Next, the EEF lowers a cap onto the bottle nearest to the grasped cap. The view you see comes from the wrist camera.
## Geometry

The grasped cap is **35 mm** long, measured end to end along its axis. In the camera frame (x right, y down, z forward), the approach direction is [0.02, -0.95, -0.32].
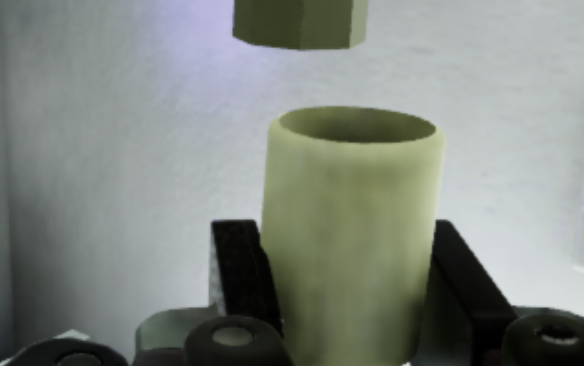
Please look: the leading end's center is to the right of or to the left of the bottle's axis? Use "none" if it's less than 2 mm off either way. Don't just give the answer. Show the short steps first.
Leading end at [356, 123], bottle at [297, 38]
Gap along the axis ≈ 8.2 mm
Pushed straight on, it lands at [361, 66]
Its miss has a component of 64.8 px to the right
Scale that way ≈ 6.78 px/mm
Offset = 64.8 / 6.78 = 9.6 mm
Final answer: Right

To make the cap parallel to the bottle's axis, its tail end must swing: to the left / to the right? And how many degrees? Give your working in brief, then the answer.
Leading end at [356, 123]
30 mm back along its center line: [342, 316]
If it were straight, that would be at [341, 316]
The difference has a component of 1.2 px to the right
At about 6.72 px/mm, that's 1.2 / 6.72 = 0.2 mm
Its tail end leans asin(0.2 / 30) = 0° that way
Final answer: 0°

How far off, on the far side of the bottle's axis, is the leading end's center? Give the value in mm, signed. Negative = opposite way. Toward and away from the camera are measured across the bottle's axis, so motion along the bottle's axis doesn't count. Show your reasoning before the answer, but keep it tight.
Leading end at [356, 123], bottle at [297, 38]
Gap along the axis ≈ 8.2 mm
Pushed straight on, it lands at [361, 66]
Its miss has a component of 24.0 px nearer to the camera
Scale that way ≈ 1.21 px/mm
Offset = 24.0 / 1.21 = 19.8 mm
Final answer: -19.8
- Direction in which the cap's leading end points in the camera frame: [0.02, -0.95, -0.31]
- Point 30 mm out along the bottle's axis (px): [287, 217]
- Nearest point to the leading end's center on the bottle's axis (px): [294, 89]
